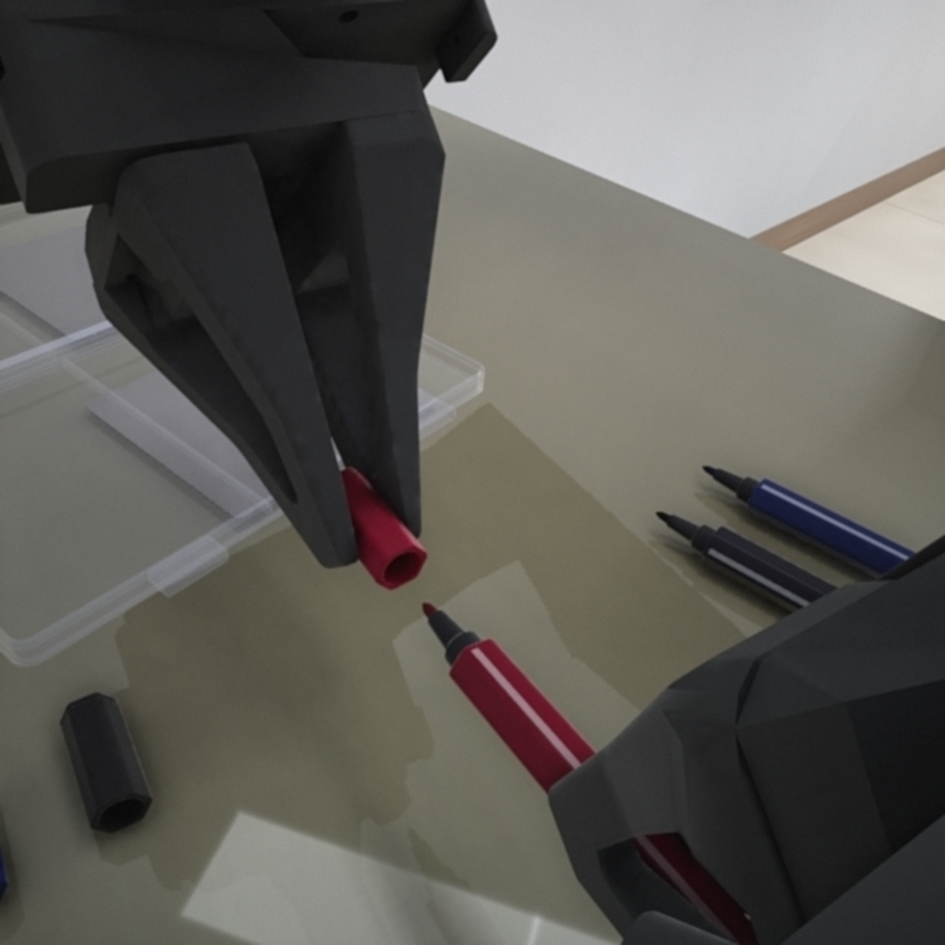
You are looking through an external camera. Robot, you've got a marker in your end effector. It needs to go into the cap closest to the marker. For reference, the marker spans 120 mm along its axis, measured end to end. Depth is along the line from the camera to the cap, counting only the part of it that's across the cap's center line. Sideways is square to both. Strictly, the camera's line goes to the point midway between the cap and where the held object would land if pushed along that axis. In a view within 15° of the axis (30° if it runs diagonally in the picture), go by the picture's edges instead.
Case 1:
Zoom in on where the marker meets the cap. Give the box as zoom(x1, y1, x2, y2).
zoom(350, 480, 590, 720)
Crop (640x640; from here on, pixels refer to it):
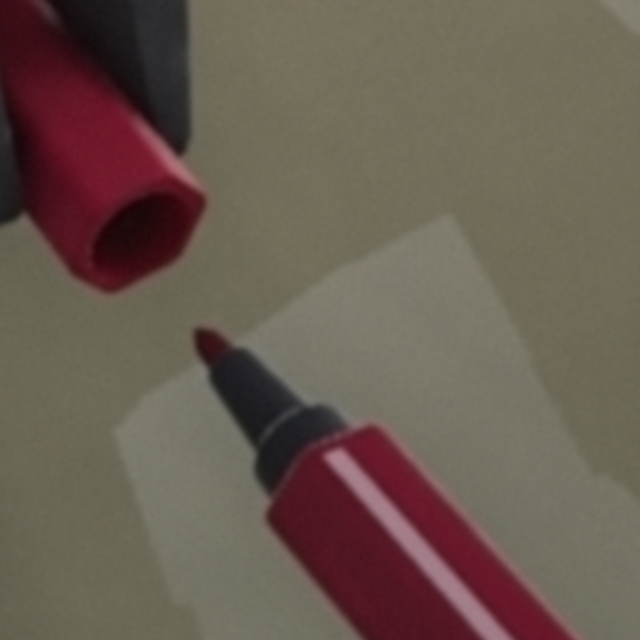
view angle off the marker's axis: 51°

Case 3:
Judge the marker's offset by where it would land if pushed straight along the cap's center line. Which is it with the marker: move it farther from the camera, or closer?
Move it closer to the camera, 2.3 mm.
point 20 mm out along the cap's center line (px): (290, 428)
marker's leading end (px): (195, 328)
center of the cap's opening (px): (140, 236)
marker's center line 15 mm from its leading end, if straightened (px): (311, 477)
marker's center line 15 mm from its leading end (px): (311, 461)
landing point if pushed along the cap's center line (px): (141, 259)
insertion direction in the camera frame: [-0.55, -0.58, 0.60]
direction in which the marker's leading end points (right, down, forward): [-0.55, -0.49, 0.67]

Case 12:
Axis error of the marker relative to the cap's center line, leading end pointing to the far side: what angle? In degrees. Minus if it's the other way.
+6

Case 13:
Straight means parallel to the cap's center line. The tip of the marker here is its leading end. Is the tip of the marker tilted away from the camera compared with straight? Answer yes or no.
yes
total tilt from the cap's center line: 6°
